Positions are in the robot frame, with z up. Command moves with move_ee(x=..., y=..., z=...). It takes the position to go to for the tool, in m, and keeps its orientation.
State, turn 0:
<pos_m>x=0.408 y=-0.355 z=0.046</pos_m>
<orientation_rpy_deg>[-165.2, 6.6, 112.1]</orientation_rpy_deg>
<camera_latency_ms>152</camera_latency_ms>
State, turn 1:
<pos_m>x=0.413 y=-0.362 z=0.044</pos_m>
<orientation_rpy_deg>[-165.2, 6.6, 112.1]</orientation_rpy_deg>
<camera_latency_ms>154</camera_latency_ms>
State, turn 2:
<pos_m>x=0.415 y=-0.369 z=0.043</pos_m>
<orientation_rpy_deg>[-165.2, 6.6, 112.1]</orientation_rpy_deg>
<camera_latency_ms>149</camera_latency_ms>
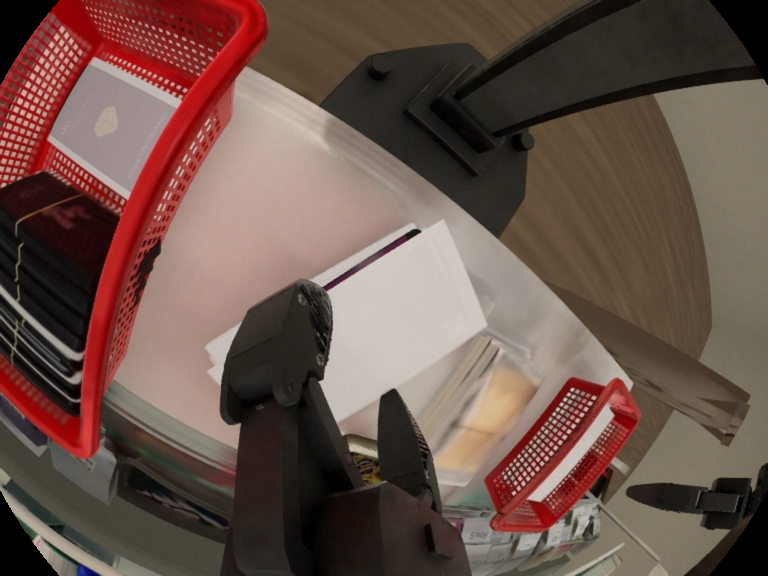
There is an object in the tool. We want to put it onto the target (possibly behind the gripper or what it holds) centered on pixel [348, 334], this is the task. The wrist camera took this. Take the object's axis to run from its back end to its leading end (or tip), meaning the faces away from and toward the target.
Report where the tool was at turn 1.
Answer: x=0.413 y=-0.362 z=0.044

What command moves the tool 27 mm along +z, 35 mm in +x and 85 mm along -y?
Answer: move_ee(x=0.450, y=-0.454, z=0.070)
